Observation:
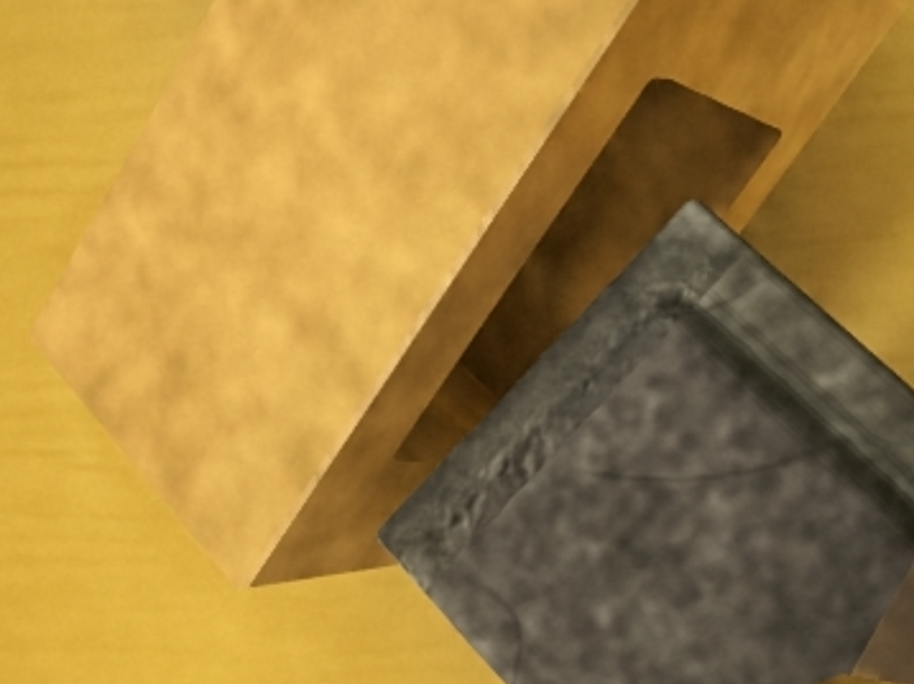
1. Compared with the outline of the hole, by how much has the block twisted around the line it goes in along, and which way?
Clockwise, 17°.

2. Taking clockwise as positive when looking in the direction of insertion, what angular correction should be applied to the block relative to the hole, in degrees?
-17°

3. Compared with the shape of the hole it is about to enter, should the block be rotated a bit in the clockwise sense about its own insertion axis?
No

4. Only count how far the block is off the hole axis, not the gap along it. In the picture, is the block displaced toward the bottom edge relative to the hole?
Yes

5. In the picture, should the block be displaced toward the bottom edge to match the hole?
No
